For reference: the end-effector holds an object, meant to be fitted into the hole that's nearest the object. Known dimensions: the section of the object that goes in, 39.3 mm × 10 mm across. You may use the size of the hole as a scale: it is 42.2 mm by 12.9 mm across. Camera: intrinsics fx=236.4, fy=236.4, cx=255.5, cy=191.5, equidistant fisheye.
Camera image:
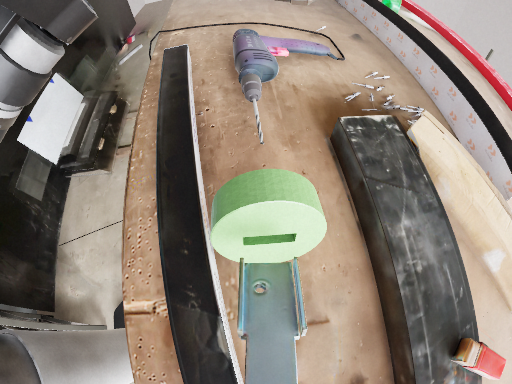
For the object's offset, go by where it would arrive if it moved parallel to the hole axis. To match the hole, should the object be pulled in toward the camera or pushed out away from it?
Pushed out
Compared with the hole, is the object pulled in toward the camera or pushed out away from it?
Pulled in
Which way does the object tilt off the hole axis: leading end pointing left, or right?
Right
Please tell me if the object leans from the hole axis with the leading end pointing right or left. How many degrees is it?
Right, 3 degrees
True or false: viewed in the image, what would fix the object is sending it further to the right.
True
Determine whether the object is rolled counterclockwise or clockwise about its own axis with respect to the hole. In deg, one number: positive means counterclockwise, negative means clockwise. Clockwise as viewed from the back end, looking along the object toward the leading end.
1
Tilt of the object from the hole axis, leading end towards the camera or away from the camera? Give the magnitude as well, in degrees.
Away, 14 degrees
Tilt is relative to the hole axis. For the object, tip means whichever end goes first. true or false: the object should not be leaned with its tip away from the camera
true
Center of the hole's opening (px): (269, 239)
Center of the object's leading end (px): (268, 260)
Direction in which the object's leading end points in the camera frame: [0.01, -0.55, 0.83]
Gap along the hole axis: 24 mm
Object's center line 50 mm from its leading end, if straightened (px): (276, 332)
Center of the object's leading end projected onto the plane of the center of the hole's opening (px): (265, 232)
